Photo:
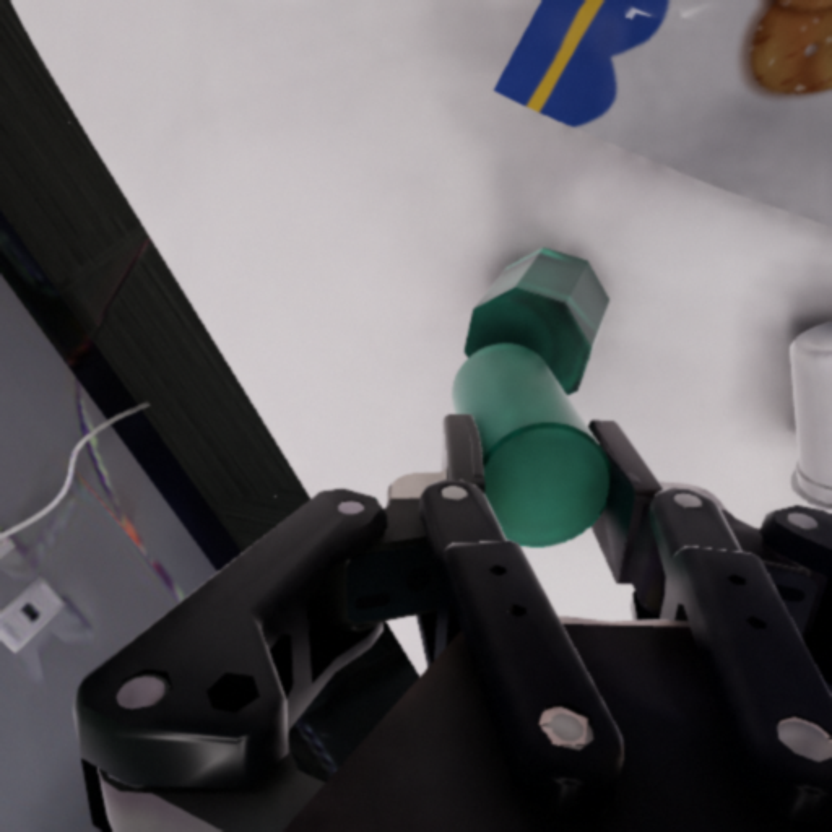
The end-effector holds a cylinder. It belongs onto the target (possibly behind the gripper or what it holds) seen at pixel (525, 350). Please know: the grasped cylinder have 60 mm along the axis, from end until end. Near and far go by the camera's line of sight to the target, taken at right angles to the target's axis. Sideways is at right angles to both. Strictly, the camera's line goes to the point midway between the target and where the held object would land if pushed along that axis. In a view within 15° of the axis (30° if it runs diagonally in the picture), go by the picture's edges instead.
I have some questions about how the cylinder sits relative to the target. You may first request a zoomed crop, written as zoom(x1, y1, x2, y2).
zoom(350, 270, 690, 610)
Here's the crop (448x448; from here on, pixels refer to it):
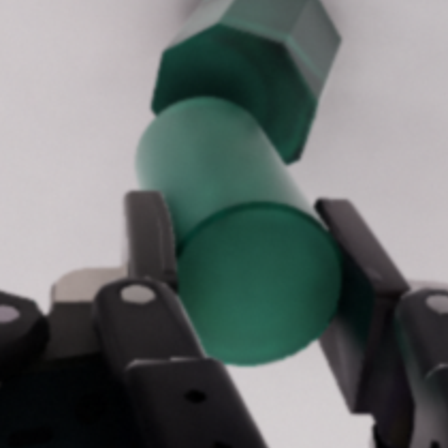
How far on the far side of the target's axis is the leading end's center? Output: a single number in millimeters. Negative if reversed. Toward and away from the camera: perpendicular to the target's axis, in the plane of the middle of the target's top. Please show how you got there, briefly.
Leading end at (200, 161), target at (230, 106)
Gap along the axis ≈ 18.3 mm
Pushed straight on, it lands at (221, 125)
Its miss has a component of 21.1 px to the far side
Scale that way ≈ 3.74 px/mm
Offset = 21.1 / 3.74 = 5.6 mm
=> 5.6
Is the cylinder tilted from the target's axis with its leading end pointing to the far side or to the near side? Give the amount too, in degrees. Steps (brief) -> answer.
Leading end at (200, 161)
50 mm back along its center line: (241, 251)
If it were straight, that would be at (125, 291)
The difference has a component of 75.7 px to the near side
At about 4.44 px/mm, that's 75.7 / 4.44 = 17.0 mm
Its back end leans asin(17.0 / 50) = 20° that way, so its leading end points to the far side
=> far side, 20°
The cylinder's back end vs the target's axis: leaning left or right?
right
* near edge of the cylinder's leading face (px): (228, 99)
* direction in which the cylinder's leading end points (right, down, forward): [-0.03, -0.34, 0.94]
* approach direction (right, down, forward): [0.37, -0.49, 0.79]
